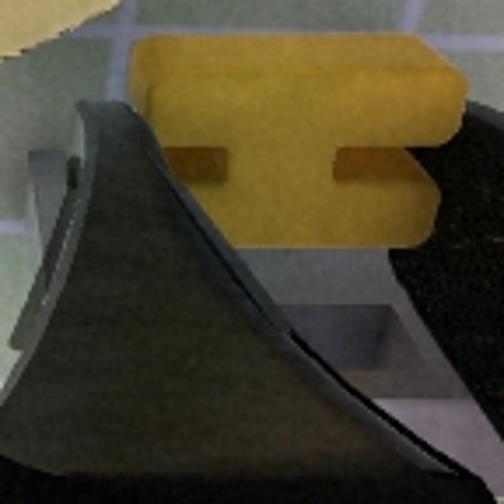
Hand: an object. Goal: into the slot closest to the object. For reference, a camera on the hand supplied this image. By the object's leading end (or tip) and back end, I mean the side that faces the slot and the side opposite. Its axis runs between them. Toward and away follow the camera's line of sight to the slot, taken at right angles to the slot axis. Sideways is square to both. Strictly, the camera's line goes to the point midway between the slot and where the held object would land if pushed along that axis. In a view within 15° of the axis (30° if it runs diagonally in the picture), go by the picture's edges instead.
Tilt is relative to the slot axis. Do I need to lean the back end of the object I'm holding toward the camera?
Yes.
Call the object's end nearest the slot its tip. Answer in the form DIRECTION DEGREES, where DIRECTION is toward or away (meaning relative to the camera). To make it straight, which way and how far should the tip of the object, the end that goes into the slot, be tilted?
away 3
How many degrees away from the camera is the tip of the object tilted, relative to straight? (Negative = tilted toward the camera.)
-3°
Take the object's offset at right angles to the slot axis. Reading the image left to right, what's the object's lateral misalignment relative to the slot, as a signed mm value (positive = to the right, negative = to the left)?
-3.5 mm
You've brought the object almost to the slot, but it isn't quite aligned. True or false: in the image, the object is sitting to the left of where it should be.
True
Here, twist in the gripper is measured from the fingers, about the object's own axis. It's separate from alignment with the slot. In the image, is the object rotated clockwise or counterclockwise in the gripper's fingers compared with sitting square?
clockwise
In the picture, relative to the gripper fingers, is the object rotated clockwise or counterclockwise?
It's rotated clockwise.
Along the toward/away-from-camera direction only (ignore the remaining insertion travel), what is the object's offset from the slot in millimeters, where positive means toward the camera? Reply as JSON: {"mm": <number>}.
{"mm": 2.6}
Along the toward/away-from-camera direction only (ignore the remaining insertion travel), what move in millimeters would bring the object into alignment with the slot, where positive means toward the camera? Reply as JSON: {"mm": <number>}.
{"mm": -2.6}
